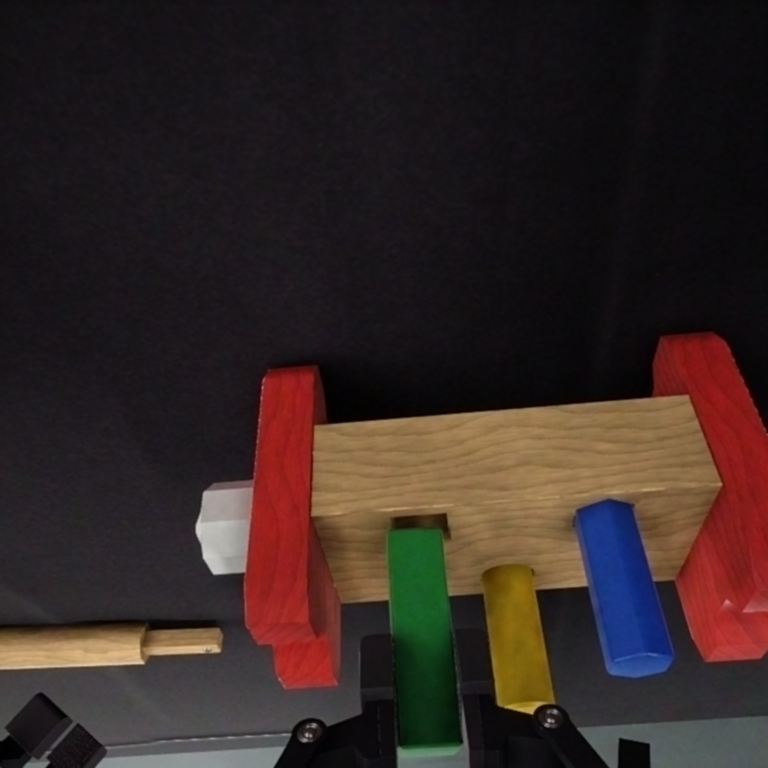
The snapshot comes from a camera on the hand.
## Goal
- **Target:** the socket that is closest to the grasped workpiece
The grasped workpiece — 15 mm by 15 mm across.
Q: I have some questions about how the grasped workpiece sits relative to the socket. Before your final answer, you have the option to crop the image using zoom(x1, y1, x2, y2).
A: zoom(210, 390, 540, 720)
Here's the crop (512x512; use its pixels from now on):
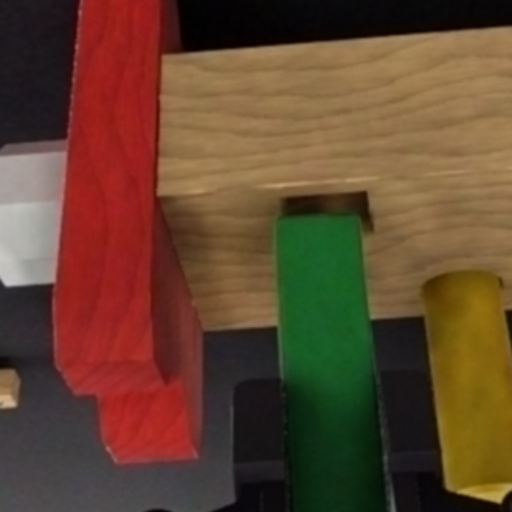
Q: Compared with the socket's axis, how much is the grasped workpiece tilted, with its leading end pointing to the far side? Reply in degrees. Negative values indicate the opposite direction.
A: -6
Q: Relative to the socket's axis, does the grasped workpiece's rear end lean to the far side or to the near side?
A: far side
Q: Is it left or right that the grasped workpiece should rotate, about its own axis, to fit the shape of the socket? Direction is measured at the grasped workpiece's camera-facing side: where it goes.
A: left
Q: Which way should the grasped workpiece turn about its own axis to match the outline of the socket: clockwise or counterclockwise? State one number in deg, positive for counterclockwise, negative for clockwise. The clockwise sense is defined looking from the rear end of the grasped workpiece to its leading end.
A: 5
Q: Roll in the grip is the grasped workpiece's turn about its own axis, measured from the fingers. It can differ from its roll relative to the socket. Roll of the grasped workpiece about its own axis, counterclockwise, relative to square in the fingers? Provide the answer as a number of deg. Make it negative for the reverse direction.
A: -3
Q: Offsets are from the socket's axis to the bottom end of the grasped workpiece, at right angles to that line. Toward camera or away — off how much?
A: 2.2 mm away from the camera.
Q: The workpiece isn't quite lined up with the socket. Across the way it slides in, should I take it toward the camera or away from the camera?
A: toward
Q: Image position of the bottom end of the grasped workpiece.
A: [315, 228]
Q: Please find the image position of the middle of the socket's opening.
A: [327, 216]
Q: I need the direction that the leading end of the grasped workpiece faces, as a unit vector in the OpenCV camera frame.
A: [-0.05, -0.83, 0.55]
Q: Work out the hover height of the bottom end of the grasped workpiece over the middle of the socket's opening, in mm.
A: 1.1 mm
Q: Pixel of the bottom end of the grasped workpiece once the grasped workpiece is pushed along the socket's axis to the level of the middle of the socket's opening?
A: [315, 223]
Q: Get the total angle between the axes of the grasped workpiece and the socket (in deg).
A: 6°
